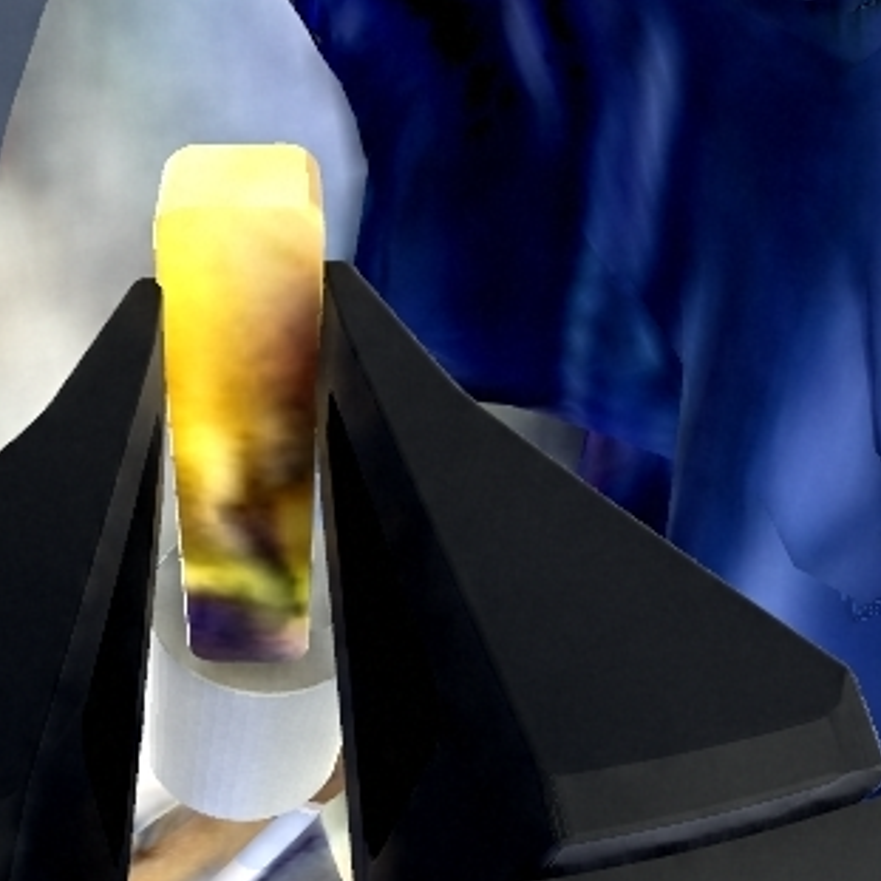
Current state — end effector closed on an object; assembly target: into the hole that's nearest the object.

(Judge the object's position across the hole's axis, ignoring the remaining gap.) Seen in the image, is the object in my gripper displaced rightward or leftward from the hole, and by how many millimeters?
Leftward, 1.8 mm
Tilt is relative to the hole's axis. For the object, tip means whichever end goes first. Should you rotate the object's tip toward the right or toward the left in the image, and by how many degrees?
Toward the left, 5°
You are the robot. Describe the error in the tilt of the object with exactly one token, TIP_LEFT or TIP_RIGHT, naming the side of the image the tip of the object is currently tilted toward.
TIP_RIGHT
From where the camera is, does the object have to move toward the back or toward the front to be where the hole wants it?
back
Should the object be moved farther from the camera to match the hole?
Yes
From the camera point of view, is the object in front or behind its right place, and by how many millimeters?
In front, 10.4 mm
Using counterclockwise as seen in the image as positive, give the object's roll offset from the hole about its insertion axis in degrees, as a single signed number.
-14
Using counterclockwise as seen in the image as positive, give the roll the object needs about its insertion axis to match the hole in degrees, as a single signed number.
14
